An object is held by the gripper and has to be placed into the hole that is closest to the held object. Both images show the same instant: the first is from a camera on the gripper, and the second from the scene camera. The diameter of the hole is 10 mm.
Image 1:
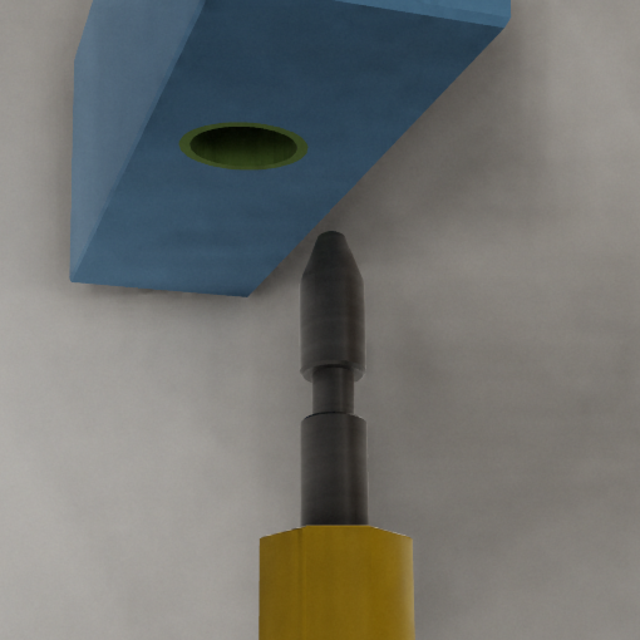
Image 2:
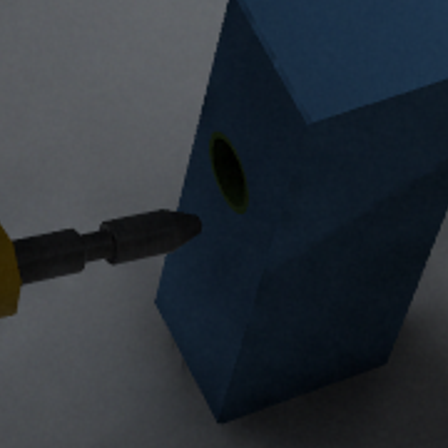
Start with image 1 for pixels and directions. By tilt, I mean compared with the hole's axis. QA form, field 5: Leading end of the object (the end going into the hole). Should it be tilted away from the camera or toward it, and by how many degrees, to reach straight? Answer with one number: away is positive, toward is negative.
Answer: -9°
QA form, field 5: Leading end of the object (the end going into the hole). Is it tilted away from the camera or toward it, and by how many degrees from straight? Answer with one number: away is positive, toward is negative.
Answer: 9°
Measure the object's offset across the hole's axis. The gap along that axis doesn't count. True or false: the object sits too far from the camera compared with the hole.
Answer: False
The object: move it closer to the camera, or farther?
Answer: Farther
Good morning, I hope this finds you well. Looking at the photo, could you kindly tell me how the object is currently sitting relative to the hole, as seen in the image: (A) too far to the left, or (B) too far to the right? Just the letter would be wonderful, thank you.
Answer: B
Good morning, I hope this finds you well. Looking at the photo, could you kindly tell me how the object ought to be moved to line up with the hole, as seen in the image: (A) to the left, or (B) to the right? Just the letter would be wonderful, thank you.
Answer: A
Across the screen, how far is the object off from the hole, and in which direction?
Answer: 8.2 mm to the right
